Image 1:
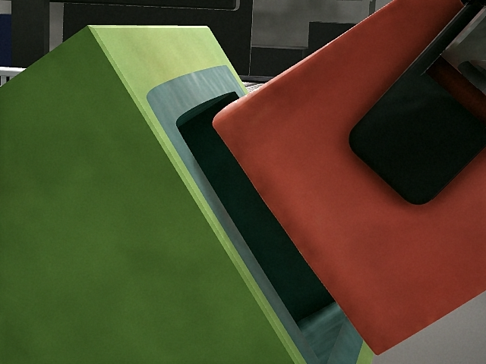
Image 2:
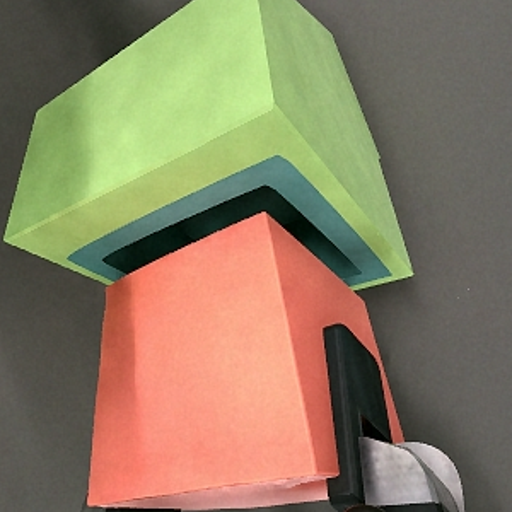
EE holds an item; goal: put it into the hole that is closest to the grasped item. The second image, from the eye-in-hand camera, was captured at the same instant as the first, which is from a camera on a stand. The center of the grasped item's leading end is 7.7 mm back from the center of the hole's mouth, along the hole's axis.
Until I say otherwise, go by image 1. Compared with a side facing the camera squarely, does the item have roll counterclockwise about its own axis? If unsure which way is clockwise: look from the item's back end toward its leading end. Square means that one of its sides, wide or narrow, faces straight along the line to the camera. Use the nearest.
yes

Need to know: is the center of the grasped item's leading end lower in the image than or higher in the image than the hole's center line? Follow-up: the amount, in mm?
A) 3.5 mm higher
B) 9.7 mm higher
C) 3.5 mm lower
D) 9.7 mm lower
C

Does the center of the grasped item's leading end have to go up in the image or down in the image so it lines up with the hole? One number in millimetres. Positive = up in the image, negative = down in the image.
3.5

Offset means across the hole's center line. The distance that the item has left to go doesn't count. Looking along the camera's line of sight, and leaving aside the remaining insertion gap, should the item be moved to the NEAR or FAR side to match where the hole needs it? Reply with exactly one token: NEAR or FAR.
FAR

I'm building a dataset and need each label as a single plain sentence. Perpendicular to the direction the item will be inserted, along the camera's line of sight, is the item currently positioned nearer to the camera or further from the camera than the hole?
It is positioned nearer to the camera.

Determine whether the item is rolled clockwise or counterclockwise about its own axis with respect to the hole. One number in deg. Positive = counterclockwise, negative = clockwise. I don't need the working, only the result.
1

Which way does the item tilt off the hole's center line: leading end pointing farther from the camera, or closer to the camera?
closer

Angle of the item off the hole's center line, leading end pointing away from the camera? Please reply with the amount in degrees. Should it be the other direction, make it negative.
-2
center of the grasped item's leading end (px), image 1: (305, 210)
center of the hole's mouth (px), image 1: (274, 212)
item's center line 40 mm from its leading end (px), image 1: (443, 116)
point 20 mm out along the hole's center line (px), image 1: (342, 172)
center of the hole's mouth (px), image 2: (234, 265)
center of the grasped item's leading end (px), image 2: (235, 292)
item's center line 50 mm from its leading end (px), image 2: (248, 472)
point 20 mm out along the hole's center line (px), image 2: (238, 326)
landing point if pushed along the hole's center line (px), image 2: (234, 270)
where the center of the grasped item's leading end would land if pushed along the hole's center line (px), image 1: (279, 225)

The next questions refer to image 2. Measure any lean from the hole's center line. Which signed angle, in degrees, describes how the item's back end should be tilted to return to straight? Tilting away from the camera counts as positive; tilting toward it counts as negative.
+5°
